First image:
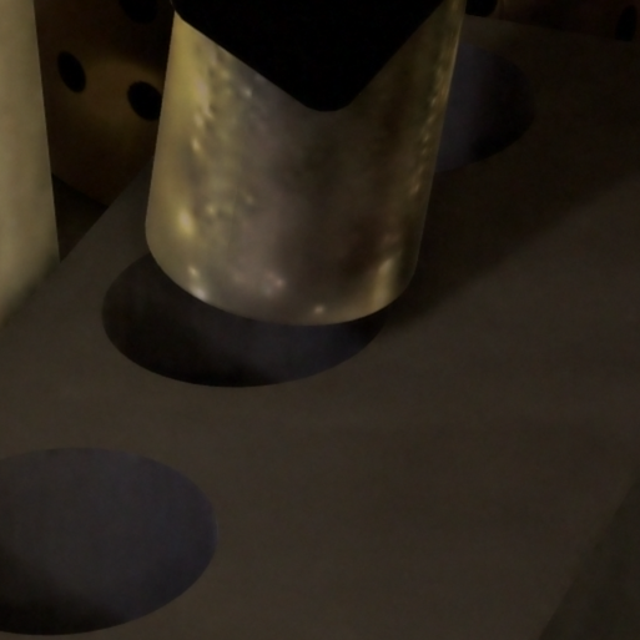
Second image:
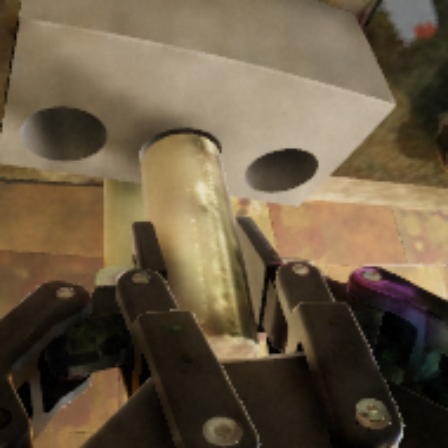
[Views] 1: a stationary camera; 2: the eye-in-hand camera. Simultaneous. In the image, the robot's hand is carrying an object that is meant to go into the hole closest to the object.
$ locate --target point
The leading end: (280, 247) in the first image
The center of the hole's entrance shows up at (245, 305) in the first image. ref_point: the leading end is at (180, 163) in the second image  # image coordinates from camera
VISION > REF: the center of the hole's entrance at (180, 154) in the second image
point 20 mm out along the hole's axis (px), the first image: (235, 148)
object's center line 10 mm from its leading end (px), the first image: (292, 171)
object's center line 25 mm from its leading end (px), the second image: (189, 214)
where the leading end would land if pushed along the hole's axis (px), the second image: (179, 148)
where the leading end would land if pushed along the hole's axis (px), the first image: (283, 301)

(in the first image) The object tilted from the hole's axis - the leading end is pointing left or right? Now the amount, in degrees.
10 degrees left

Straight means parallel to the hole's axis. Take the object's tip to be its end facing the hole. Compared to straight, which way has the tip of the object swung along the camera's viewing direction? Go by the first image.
Away from the camera

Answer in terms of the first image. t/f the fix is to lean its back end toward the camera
false

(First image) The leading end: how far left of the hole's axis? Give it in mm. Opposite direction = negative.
-4.1

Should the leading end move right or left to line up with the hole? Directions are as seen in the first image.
left

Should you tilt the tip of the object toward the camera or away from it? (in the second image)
toward

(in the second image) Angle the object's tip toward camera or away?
toward
